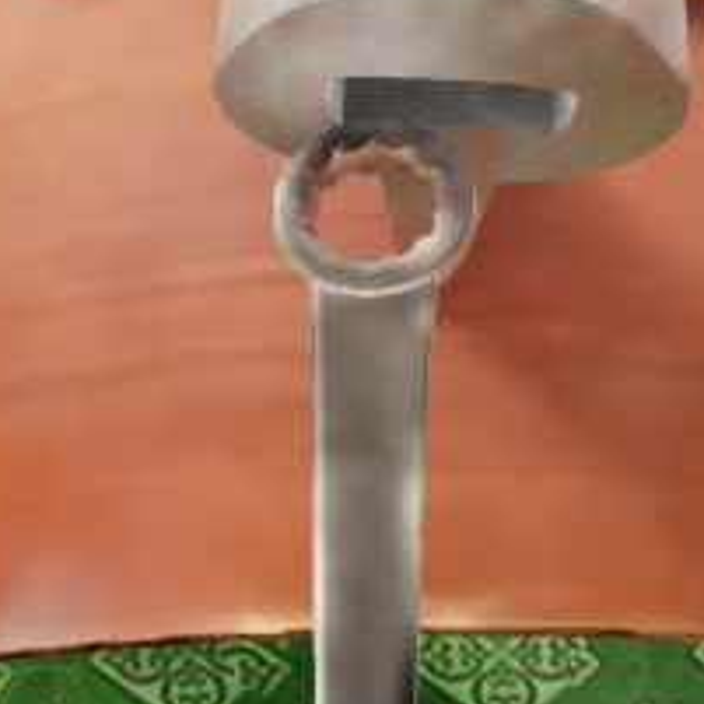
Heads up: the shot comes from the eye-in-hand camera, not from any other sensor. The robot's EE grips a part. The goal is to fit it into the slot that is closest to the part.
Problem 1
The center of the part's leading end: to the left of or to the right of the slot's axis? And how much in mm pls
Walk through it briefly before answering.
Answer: Leading end at (377, 128), slot at (450, 104)
Gap along the axis ≈ 2.1 mm
Pushed straight in, it lands at (378, 112)
Its miss has a component of 72.1 px left
Scale that way ≈ 10.35 px/mm
Offset = 72.1 / 10.35 = 7.0 mm
Final answer: 7.0 mm left
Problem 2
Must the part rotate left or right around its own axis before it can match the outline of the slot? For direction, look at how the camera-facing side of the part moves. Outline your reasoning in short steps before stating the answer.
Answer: Across its leading end, its midline runs from (325, 131) to (431, 128)
Matched to the slot, that would run from (324, 129) to (431, 130)
So it's rolled about 6° left
Final answer: right
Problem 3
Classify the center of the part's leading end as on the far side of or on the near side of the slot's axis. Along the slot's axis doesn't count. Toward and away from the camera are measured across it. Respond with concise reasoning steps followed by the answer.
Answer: Leading end at (377, 128), slot at (450, 104)
Gap along the axis ≈ 2.1 mm
Pushed straight in, it lands at (378, 112)
Its miss has a component of 10.2 px to the far side
Scale that way ≈ 4.25 px/mm
Offset = 10.2 / 4.25 = 2.4 mm
Final answer: far side
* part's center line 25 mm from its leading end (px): (371, 349)
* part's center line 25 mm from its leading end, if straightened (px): (368, 348)
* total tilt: 1 degree
